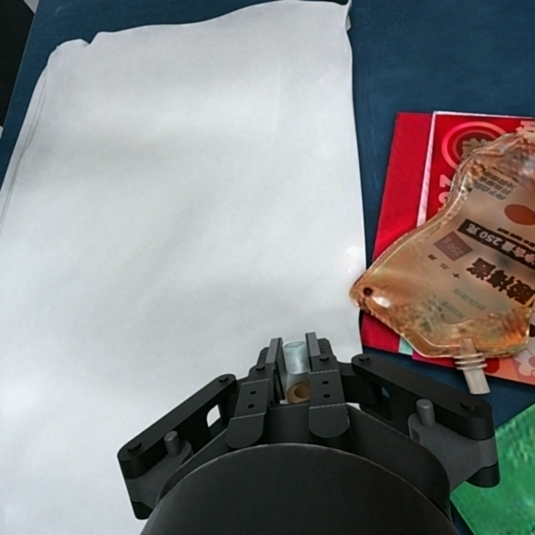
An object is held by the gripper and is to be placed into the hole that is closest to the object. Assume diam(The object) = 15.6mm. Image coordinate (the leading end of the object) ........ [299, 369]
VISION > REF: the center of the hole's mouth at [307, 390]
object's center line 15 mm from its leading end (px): [294, 346]
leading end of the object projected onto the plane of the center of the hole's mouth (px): [302, 387]
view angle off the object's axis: 71.2°

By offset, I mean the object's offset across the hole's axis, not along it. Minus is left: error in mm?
-2.3 mm
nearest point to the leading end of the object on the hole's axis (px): [303, 372]
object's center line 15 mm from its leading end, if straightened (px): [294, 347]
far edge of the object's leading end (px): [298, 365]
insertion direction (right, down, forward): [0.19, 0.97, 0.12]

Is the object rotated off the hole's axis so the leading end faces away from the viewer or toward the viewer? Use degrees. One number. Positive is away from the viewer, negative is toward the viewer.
-7.9

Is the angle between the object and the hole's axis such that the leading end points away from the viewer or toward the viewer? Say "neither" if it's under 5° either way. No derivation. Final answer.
toward
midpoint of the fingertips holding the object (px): [296, 354]
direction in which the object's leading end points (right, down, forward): [0.18, 0.98, -0.01]

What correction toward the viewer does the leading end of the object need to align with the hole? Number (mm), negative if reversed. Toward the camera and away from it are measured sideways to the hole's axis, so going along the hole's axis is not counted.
5.0

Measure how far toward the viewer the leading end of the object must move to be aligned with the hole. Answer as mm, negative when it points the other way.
5.0
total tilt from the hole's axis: 7.9°
